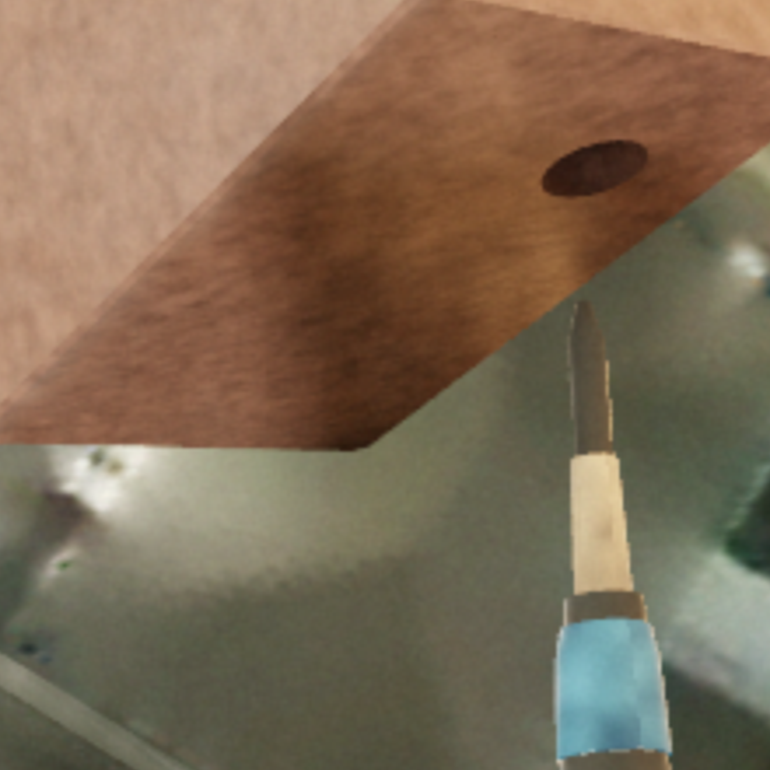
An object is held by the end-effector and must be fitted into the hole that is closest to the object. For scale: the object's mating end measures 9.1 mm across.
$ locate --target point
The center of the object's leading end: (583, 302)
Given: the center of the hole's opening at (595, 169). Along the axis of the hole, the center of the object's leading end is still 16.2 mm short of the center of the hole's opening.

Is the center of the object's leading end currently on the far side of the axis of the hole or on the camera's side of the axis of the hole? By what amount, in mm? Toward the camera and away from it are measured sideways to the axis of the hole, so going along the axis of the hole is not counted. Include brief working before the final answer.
Leading end at (583, 302), hole at (595, 169)
Gap along the axis ≈ 16.2 mm
Pushed straight in, it lands at (542, 152)
Its miss has a component of 31.5 px towards the camera
Scale that way ≈ 4.31 px/mm
Offset = 31.5 / 4.31 = 7.3 mm
Final answer: Camera's side, 7.3 mm
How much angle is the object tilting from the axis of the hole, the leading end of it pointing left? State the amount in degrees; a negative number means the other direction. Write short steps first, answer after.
Leading end at (583, 302)
30 mm back along its center line: (603, 598)
If it were straight, that would be at (663, 586)
The difference has a component of 60.7 px left
At about 10.07 px/mm, that's 60.7 / 10.07 = 6.0 mm
Its back end leans asin(6.0 / 30) = 12° that way, so its leading end points right
Final answer: -12
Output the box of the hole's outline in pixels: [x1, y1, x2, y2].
[541, 139, 648, 198]
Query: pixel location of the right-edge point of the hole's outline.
(649, 152)
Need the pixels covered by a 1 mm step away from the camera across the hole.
4.2
